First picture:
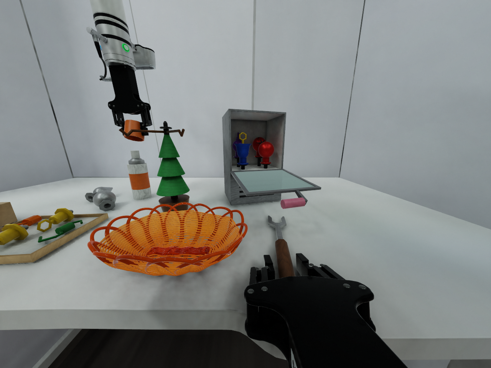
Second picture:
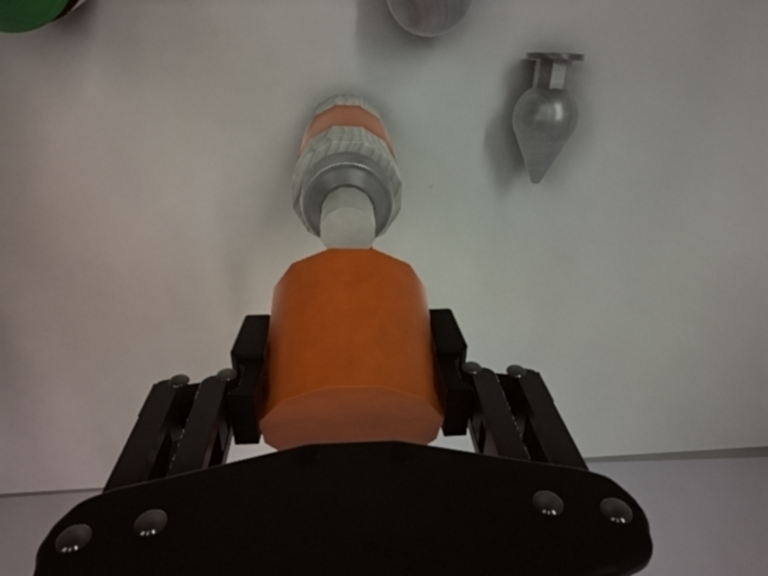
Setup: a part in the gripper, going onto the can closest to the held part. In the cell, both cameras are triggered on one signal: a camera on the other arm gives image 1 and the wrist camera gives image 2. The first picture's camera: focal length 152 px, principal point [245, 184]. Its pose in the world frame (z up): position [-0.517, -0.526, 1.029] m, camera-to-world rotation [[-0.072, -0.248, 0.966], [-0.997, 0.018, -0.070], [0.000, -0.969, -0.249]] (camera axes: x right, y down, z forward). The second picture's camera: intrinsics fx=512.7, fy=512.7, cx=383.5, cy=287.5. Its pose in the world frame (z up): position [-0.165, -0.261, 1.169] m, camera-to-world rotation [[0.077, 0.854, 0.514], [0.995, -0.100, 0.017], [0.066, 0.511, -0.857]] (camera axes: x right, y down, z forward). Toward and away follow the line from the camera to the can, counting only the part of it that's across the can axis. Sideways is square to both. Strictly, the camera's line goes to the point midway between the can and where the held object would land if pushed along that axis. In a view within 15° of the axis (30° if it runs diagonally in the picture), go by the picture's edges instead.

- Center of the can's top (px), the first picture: [134, 150]
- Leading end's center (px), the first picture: [134, 138]
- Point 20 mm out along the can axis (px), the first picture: [133, 142]
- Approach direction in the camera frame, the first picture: [0.00, 0.97, 0.25]
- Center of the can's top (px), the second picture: [347, 233]
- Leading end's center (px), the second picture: [350, 299]
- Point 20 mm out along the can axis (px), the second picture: [348, 262]
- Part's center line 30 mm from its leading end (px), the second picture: [351, 393]
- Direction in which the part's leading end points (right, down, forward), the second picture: [-0.05, -0.76, 0.64]
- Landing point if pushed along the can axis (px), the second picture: [349, 252]
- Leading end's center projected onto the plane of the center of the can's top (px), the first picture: [136, 150]
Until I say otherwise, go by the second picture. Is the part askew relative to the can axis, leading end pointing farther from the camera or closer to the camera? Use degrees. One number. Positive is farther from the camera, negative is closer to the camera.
-19
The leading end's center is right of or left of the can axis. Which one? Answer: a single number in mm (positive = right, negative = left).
0.4
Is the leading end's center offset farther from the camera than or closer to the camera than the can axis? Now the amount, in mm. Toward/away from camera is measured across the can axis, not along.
Farther, 6.7 mm
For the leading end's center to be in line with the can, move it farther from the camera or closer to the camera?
Closer
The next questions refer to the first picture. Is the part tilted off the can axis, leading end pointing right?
No
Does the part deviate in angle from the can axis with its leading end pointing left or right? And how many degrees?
Left, 11°
